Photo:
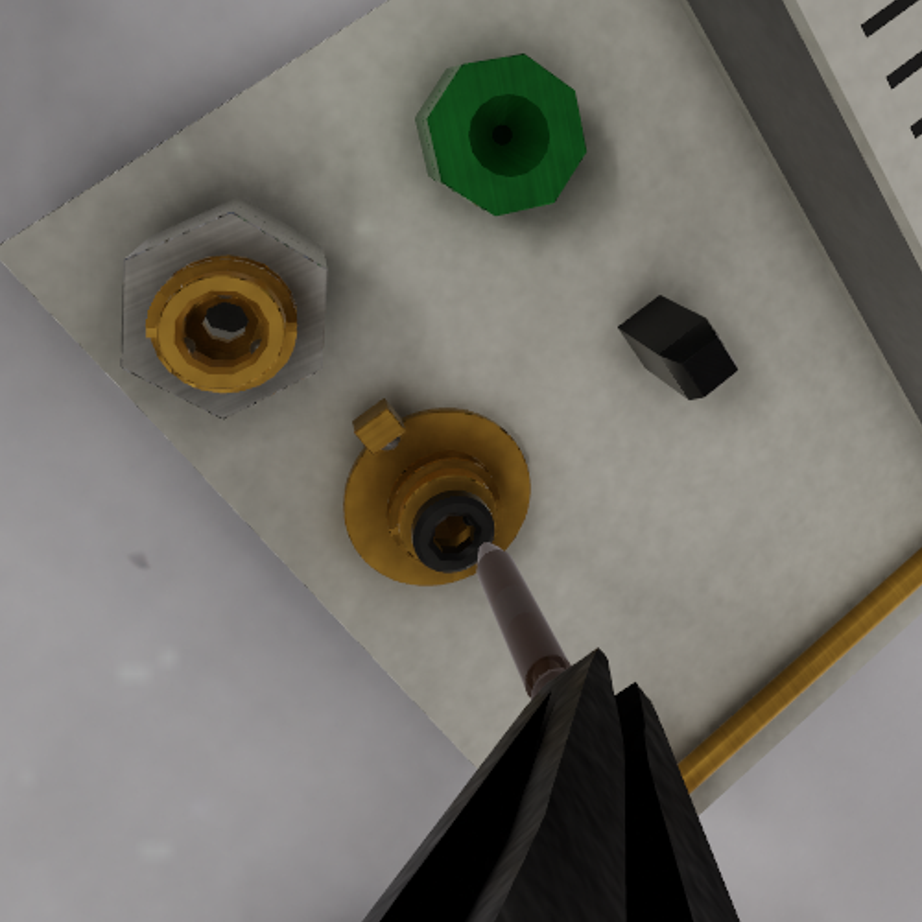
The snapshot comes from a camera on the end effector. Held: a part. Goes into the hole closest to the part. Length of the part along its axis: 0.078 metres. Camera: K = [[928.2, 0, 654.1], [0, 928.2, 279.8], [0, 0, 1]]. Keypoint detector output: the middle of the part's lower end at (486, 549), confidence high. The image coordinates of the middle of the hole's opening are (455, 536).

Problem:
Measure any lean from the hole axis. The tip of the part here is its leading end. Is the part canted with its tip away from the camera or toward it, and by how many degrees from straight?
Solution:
Tip away from the camera, 5°
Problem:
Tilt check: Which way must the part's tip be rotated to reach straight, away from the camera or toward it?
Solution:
The tip must be rotated 5° toward the camera.
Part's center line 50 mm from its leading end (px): (538, 656)
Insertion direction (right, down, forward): [-0.36, -0.17, 0.92]
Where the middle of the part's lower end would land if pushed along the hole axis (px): (478, 531)
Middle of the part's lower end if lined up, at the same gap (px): (462, 555)
